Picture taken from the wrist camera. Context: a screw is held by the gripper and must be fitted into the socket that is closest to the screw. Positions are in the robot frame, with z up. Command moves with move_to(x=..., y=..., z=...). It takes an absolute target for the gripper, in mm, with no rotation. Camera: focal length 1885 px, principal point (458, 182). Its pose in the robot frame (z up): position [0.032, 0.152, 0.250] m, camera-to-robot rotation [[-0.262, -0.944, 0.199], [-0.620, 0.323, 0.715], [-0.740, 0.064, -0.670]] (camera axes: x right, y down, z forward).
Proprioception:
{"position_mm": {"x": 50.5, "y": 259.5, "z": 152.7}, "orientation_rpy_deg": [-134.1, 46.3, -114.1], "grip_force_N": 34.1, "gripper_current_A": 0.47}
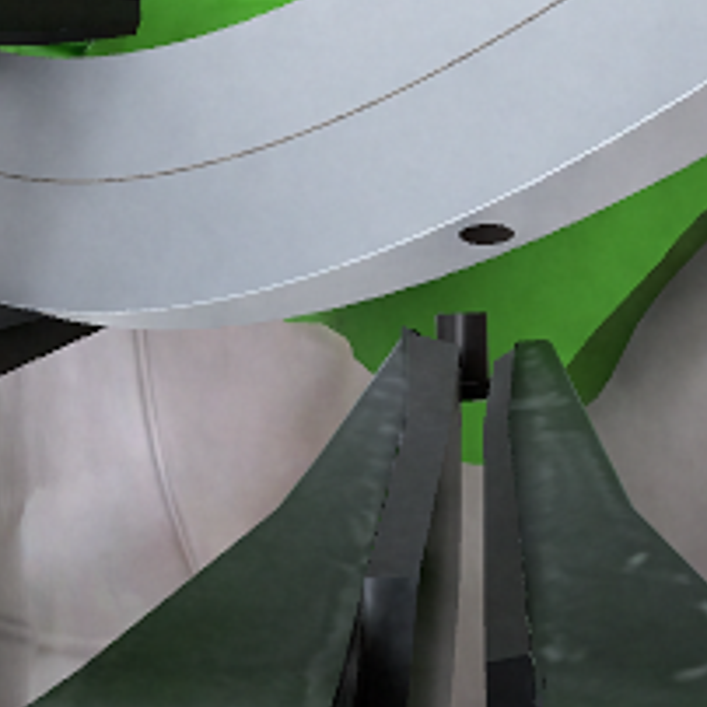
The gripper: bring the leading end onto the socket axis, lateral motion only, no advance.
move_to(x=51.0, y=254.1, z=154.3)
